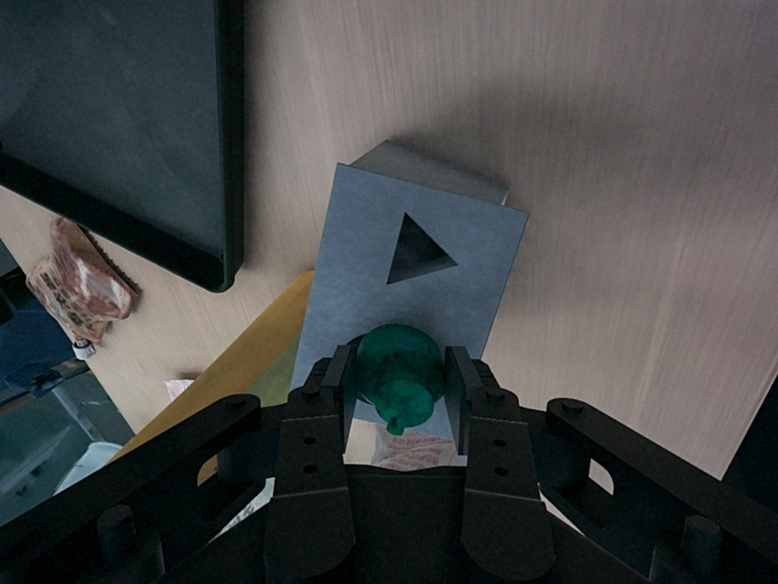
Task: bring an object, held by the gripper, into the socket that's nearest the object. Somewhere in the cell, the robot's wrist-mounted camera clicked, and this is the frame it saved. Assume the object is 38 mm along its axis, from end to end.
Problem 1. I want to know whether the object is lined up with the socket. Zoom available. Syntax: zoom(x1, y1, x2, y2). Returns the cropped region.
zoom(300, 290, 500, 490)
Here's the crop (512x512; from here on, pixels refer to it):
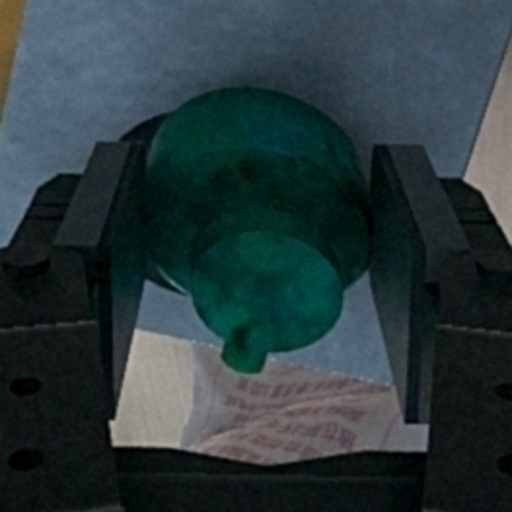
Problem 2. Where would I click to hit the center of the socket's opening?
[217, 207]
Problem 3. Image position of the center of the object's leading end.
[257, 173]
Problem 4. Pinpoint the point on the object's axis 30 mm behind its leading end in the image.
[264, 269]
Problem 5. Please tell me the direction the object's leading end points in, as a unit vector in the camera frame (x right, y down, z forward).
[-0.01, -0.28, 0.96]
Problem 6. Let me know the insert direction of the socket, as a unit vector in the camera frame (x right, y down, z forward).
[0.00, -0.26, 0.96]
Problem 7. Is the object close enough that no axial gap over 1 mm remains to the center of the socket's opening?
yes
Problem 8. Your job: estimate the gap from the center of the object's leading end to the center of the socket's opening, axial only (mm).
0.3 mm
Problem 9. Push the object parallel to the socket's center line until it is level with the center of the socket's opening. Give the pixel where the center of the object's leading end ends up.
[257, 172]
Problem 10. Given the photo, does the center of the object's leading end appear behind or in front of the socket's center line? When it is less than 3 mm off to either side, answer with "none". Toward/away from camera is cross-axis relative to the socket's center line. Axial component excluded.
in front
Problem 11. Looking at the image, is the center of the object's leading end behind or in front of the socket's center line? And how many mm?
in front, 5.9 mm
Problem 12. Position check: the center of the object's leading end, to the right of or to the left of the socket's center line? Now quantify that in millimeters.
right, 6.5 mm
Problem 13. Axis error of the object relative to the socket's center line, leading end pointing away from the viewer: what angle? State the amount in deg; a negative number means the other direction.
-1
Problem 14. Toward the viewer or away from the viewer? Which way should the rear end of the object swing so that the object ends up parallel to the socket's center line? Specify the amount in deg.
toward, 1°
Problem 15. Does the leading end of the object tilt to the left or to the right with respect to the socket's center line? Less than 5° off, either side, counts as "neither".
neither
